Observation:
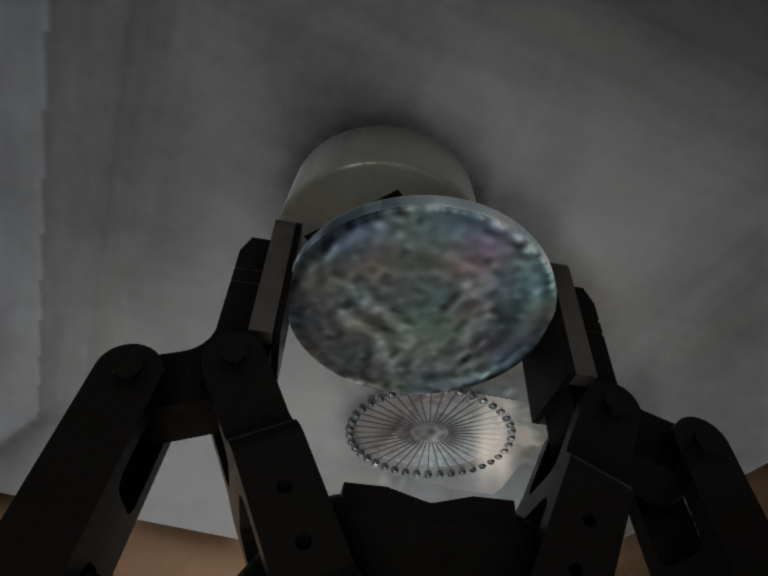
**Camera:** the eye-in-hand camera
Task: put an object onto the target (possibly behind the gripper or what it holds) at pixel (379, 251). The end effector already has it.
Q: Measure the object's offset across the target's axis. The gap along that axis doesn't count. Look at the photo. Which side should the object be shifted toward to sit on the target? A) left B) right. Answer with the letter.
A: A
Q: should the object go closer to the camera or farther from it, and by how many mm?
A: farther from the camera, 8.0 mm
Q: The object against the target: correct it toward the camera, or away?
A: away
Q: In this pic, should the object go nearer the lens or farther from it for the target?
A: Farther
